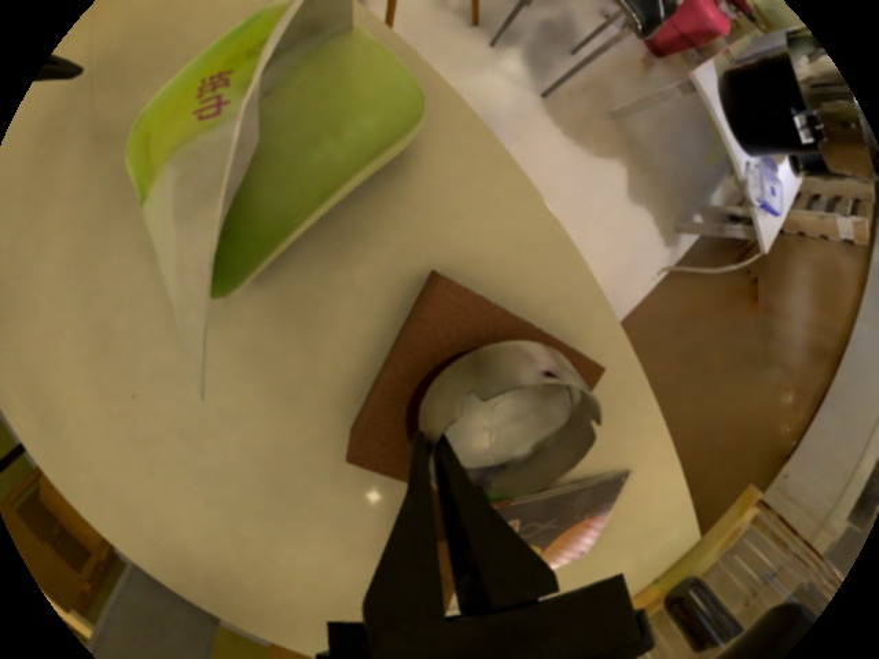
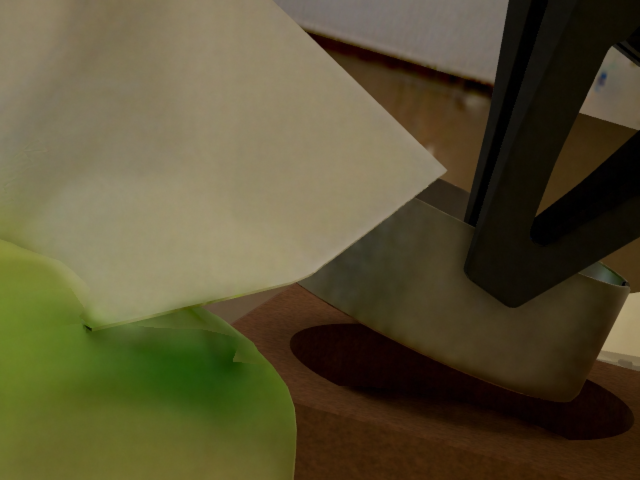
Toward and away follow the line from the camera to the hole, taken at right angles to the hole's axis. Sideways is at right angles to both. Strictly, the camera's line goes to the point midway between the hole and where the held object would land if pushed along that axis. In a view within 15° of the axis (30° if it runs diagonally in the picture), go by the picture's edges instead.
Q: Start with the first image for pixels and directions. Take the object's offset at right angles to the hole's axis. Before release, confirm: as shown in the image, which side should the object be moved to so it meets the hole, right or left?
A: Left
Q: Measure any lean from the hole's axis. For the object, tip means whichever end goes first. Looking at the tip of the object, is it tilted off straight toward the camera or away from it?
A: Toward
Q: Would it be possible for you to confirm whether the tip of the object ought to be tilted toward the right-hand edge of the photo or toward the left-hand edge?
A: It ought to be tilted toward the left-hand edge.
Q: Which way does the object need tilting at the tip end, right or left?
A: Left
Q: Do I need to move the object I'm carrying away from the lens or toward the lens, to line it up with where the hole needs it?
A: I need to move it away from the lens.
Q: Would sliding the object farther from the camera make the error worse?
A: No
